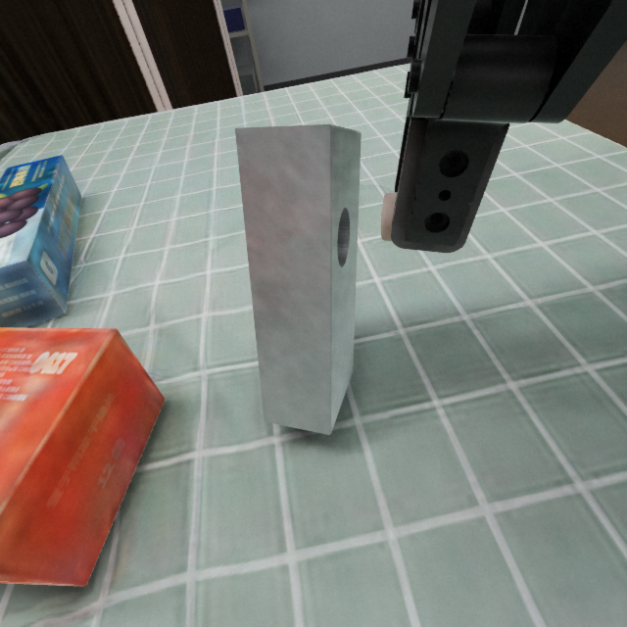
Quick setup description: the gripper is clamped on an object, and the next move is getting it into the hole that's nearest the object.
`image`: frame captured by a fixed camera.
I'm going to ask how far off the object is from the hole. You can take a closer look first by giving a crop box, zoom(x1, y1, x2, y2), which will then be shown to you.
zoom(250, 150, 450, 350)
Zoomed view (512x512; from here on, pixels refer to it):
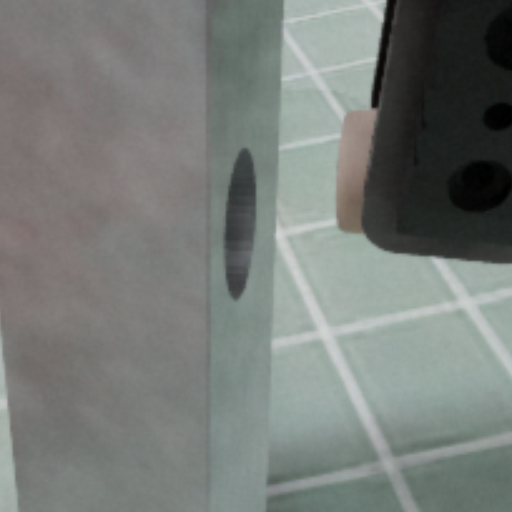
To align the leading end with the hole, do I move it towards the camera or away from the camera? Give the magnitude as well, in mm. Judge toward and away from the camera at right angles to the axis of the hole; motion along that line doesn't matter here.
Away, 1.1 mm
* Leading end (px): [342, 172]
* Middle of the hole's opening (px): [241, 225]
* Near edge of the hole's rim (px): [224, 227]
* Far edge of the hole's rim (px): [255, 224]
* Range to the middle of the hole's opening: 13.2 cm
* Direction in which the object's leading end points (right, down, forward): [-0.96, -0.09, 0.28]
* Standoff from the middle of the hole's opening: 13.9 mm
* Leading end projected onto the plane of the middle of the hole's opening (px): [243, 169]
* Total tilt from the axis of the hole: 1 degree
